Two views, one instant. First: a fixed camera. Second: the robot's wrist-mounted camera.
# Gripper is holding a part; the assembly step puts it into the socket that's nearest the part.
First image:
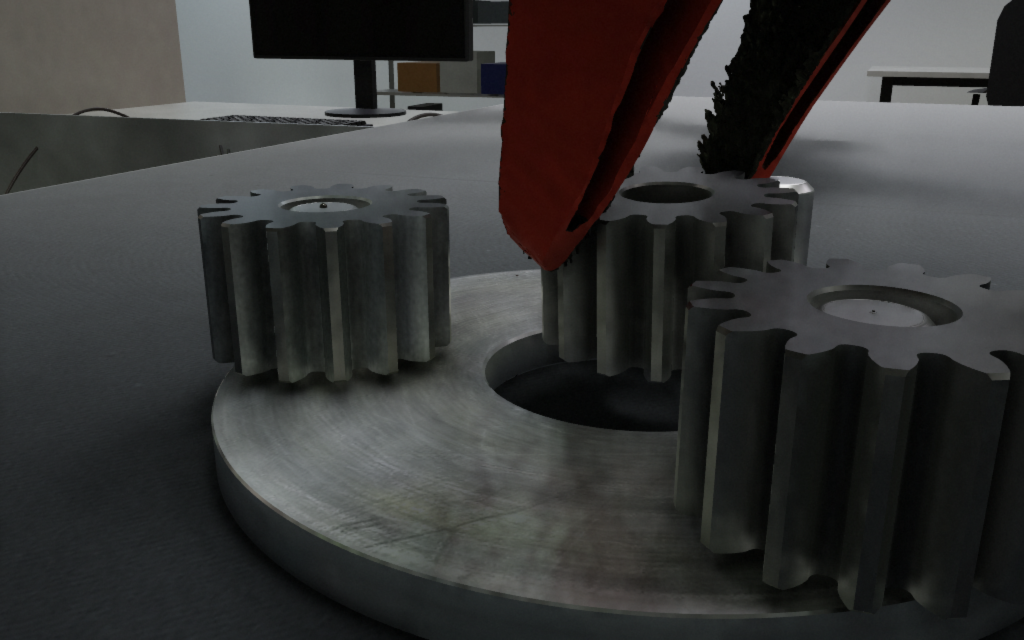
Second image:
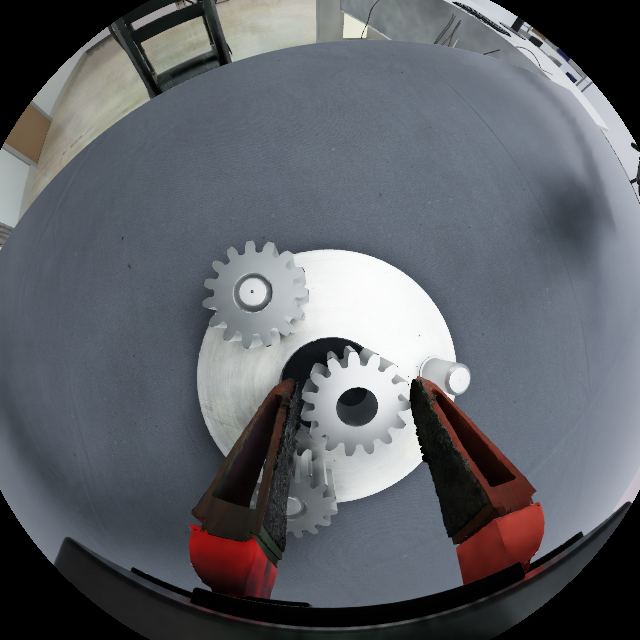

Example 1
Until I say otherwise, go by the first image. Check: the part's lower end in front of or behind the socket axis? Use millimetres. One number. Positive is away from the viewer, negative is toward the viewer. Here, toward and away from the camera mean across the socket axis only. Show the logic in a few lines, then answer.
The first image: leading end at (662, 333), socket at (632, 368)
The second image: leading end at (351, 390), socket at (332, 390)
Let g be the gap along the axis, d the offset away from the first image's camera, and s the offset to the right in the first image
s ≈ 4.8 mm
In the first image it looks 6.4 mm out along the axis: 0.94 g + 0.35 d - 0.01 s = 6.4
In the second image it looks 8.2 mm across the axis (right is positive): 0.95 d + 0.31 s = 8.2
Solving: g = 4.2 mm, d = 7.1 mm
Answer: 7.1
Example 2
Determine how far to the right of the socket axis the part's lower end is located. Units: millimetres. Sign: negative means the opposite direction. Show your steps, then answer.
Leading end at (662, 333), socket at (632, 368)
Gap along the axis ≈ 4.2 mm
Pushed straight in, it lands at (661, 355)
Its miss has a component of 28.0 px to the right
Scale that way ≈ 5.82 px/mm
Offset = 28.0 / 5.82 = 4.8 mm
Answer: 4.8
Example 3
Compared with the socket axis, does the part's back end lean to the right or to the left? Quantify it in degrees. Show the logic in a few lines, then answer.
Leading end at (662, 333)
20 mm back along its center line: (665, 222)
If it were straight, that would be at (669, 220)
The difference has a component of 3.4 px to the left
At about 6.02 px/mm, that's 3.4 / 6.02 = 0.6 mm
Its back end leans asin(0.6 / 20) = 2° that way, so its leading end points to the right
Answer: Left, 2°
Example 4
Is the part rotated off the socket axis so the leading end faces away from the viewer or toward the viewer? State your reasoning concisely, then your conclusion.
If it were straight, the part would be seen about 72° from end-on
It's seen about 68° from end-on
Its back end leans 72 - 68 = 4° toward the viewer, so its leading end points away from the viewer
Answer: Away
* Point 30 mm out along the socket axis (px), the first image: (640, 193)
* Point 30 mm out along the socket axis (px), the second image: (338, 408)
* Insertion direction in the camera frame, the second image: [-0.04, 0.05, 1.00]
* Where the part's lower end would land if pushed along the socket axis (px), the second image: (349, 388)
